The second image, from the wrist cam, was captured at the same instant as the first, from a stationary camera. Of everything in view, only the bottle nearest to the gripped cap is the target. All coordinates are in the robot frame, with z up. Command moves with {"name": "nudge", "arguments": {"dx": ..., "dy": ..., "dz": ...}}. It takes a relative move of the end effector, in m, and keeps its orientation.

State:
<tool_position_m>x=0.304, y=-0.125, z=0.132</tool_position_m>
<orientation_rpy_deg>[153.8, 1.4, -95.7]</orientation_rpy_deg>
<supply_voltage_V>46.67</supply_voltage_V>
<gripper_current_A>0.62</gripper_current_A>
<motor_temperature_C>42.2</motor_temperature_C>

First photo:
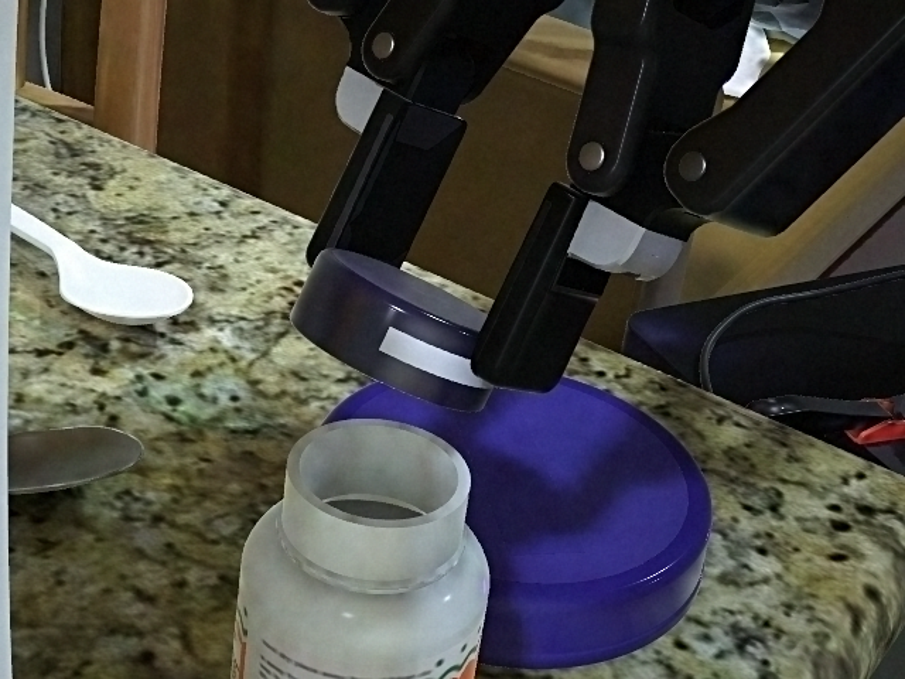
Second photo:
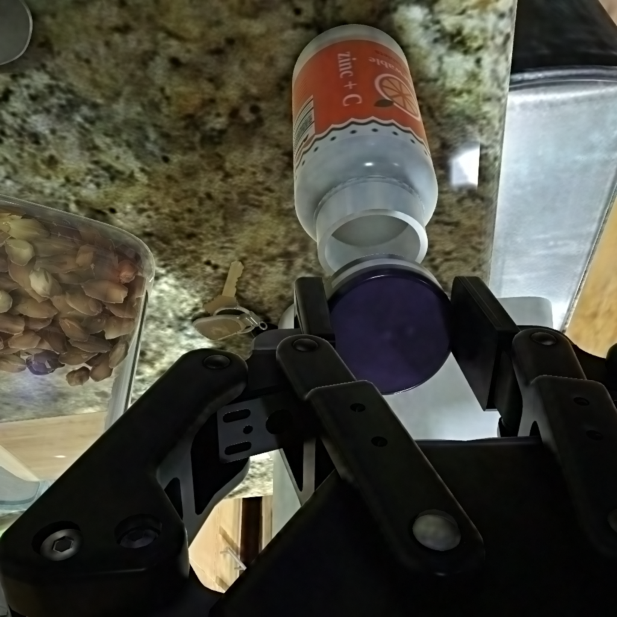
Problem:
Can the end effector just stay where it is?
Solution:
{"name": "nudge", "arguments": {"dx": 0.000, "dy": 0.000, "dz": 0.000}}
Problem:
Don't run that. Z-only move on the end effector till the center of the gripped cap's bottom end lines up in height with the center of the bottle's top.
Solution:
{"name": "nudge", "arguments": {"dx": 0.000, "dy": 0.000, "dz": -0.026}}
